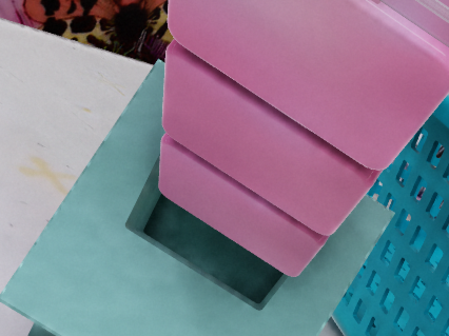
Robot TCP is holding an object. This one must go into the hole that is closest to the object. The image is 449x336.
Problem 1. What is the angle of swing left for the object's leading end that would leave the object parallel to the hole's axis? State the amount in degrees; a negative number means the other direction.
-8

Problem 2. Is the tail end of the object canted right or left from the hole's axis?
right

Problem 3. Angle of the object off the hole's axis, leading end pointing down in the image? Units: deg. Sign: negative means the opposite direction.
15

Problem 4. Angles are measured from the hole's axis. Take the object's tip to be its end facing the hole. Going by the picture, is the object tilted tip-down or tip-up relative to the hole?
tip-down

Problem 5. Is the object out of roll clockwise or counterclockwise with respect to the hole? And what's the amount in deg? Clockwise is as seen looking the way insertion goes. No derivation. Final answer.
clockwise, 1 degree

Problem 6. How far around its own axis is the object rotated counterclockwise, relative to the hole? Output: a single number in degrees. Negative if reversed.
-1
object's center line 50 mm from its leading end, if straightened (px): [257, 161]
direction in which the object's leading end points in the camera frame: [-0.25, 0.27, 0.93]
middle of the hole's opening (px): [221, 222]
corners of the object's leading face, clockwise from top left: [219, 112], [346, 196], [292, 280], [157, 193]

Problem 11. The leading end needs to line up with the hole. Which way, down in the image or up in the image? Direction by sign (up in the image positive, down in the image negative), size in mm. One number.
-5.6

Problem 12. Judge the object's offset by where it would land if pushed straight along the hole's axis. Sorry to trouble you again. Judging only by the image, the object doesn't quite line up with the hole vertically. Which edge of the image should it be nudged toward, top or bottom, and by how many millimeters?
Bottom, 5.6 mm

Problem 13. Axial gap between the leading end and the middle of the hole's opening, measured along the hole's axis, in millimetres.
Unclear when looking along the axis: roughly 0 to 16 mm. A side view would help.

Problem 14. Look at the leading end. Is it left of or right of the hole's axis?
right
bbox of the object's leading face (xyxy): [157, 112, 346, 280]
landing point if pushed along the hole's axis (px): [255, 196]
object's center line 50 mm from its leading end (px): [305, 77]
